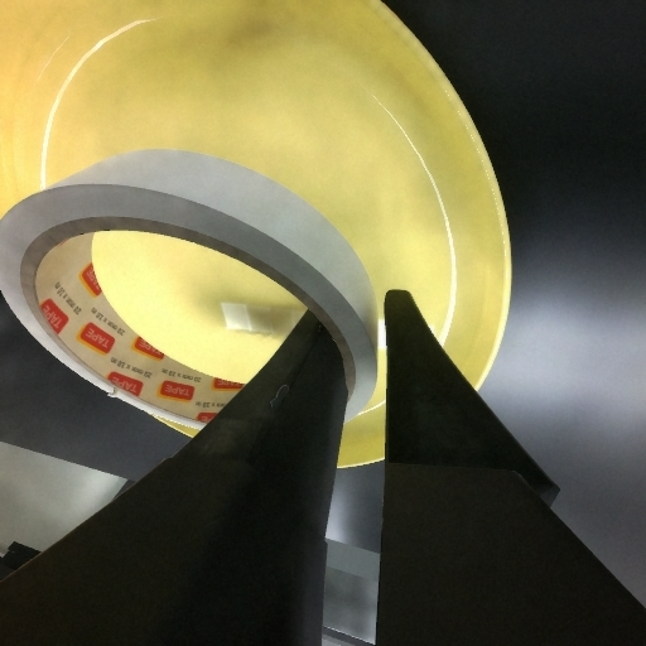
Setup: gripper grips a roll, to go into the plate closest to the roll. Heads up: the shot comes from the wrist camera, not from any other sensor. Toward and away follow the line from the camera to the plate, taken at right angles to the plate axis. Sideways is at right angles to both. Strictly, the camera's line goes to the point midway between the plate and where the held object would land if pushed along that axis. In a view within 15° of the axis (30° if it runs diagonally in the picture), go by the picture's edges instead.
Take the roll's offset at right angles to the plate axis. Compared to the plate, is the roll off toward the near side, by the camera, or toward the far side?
Toward the near side, 14.9 mm.
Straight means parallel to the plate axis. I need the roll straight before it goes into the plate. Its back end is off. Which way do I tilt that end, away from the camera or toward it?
Toward the camera.
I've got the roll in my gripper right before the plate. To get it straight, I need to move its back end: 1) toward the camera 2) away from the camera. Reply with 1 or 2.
1
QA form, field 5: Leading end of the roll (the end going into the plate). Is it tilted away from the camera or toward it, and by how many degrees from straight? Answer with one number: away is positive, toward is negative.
-3°
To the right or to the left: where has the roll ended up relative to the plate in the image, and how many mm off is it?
To the right, 1.6 mm
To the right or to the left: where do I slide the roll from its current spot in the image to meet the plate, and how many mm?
To the left, 1.6 mm
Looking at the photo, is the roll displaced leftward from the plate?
No
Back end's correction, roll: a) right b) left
b
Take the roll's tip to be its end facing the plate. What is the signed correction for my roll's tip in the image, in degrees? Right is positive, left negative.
12°
